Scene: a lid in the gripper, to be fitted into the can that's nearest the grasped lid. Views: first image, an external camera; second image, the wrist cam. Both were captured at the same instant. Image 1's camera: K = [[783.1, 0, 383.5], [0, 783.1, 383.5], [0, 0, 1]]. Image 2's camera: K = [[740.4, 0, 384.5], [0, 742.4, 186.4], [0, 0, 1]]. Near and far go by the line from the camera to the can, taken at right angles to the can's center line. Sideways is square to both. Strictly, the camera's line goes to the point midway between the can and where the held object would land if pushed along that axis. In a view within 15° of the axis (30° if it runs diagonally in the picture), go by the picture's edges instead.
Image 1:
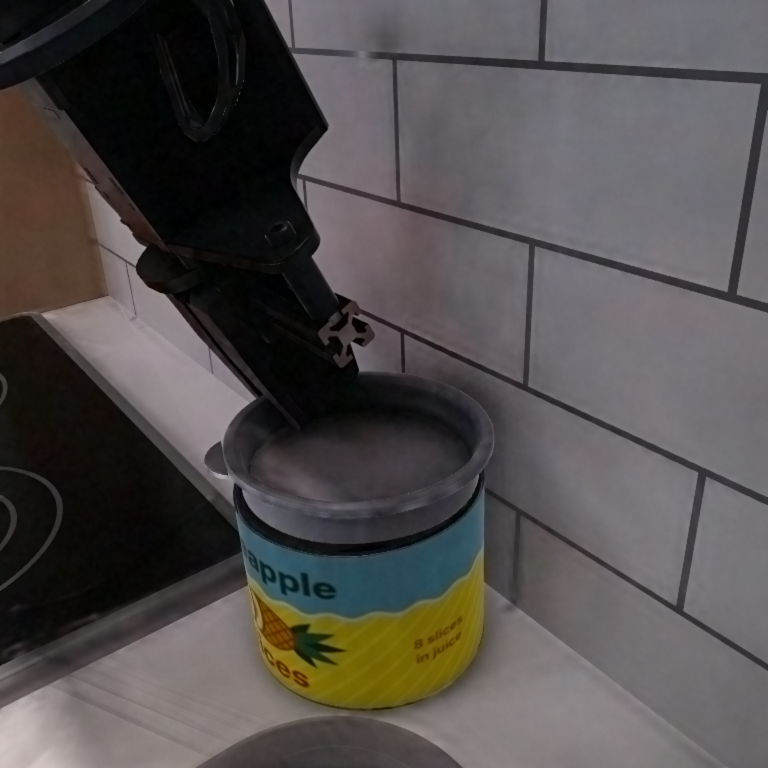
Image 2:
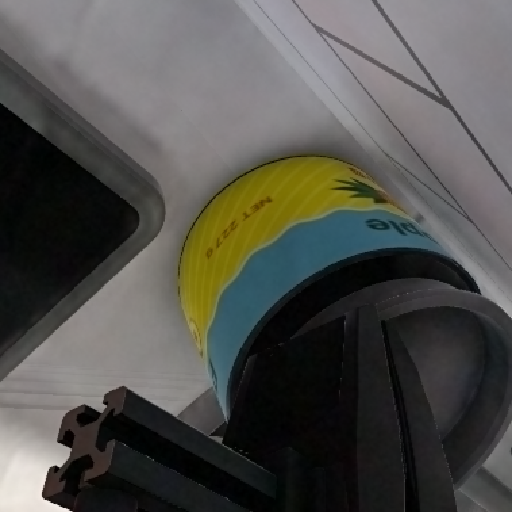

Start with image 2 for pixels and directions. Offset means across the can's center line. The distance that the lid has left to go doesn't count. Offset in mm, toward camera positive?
-3.3 mm
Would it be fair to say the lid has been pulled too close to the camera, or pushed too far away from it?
pushed
